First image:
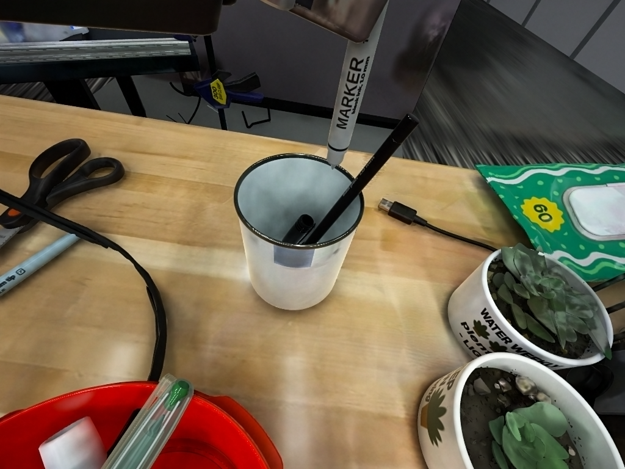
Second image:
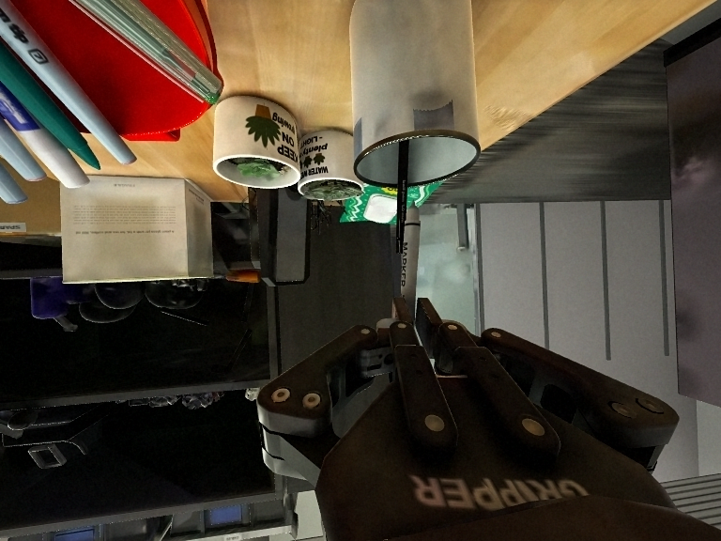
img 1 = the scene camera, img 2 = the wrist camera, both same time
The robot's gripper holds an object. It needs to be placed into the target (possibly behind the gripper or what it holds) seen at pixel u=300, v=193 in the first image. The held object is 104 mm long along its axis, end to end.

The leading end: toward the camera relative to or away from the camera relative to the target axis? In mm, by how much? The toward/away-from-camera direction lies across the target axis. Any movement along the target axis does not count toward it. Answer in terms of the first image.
away, 7 mm

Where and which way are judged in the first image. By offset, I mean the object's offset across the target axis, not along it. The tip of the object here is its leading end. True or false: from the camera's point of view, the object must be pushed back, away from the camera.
False

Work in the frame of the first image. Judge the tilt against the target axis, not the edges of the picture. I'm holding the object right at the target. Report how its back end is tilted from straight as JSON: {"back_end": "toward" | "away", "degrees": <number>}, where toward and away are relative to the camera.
{"back_end": "toward", "degrees": 5}

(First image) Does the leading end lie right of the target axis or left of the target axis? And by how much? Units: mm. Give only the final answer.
right, 15 mm

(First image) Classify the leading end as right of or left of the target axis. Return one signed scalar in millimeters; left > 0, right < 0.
-15
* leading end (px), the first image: [332, 169]
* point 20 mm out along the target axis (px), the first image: [303, 165]
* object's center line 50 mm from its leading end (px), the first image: [354, 76]
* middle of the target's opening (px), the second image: [413, 168]
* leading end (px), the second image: [413, 199]
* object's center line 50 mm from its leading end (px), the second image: [410, 273]
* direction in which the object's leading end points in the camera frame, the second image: [0.05, -1.00, 0.02]
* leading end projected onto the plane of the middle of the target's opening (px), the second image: [412, 178]
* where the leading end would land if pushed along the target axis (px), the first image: [328, 188]

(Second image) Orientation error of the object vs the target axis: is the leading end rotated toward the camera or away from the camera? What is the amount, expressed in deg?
away, 2°
